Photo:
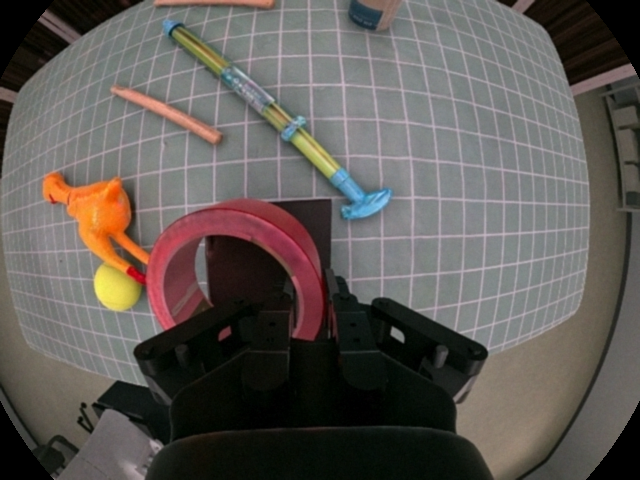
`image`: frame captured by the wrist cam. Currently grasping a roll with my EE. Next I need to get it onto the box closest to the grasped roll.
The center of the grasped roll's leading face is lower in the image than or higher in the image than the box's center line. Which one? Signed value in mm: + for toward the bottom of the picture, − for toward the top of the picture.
-6.2
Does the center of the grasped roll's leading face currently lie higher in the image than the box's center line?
Yes
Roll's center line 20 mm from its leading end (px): (239, 286)
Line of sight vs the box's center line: 18°
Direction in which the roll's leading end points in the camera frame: [-0.06, -0.28, 0.96]
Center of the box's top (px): (265, 277)
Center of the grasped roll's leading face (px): (246, 273)
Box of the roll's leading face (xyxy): [180, 198, 320, 333]
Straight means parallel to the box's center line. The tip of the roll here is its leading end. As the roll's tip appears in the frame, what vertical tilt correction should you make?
Tip tilted down
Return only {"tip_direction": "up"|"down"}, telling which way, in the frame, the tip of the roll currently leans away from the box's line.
{"tip_direction": "up"}
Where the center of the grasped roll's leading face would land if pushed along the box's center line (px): (250, 269)
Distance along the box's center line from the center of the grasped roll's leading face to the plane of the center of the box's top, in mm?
Can't tell exactly from this far: about 2 to 22 mm. A closer look would help.
